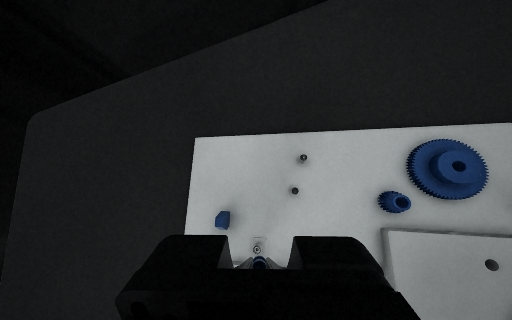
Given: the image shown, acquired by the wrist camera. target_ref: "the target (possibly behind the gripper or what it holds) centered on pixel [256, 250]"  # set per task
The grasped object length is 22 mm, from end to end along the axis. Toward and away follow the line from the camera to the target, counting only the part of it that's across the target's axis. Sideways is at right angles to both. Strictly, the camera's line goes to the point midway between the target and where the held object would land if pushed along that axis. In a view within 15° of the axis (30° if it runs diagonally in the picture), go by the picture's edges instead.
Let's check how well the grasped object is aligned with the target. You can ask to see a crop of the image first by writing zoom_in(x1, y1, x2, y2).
zoom_in(220, 200, 320, 300)
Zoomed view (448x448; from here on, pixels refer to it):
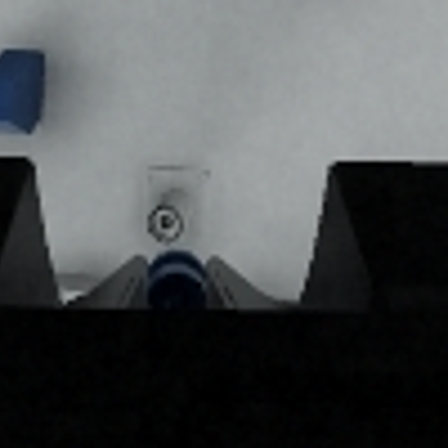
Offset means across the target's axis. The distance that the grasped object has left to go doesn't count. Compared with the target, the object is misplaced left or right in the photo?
Right
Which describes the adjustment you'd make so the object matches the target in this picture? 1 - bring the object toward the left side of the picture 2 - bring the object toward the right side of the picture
1
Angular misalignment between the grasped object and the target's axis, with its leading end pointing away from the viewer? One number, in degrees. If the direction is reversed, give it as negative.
10
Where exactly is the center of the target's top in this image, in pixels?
(164, 225)
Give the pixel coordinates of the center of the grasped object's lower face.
(176, 287)
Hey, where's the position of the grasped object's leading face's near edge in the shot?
(192, 253)
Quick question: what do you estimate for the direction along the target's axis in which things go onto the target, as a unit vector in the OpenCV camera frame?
[0.20, 0.21, 0.96]
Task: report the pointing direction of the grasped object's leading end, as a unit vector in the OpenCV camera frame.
[0.03, 0.31, 0.95]
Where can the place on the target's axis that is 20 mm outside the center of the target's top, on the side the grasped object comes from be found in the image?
(146, 255)
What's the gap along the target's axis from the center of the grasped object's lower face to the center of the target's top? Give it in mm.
Can't tell exactly from this far: probably 14 to 35 mm. A closer look would settle it.
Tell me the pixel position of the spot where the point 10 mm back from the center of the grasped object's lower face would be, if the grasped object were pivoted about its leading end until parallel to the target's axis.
(167, 308)
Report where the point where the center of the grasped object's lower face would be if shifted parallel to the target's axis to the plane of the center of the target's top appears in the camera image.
(192, 250)
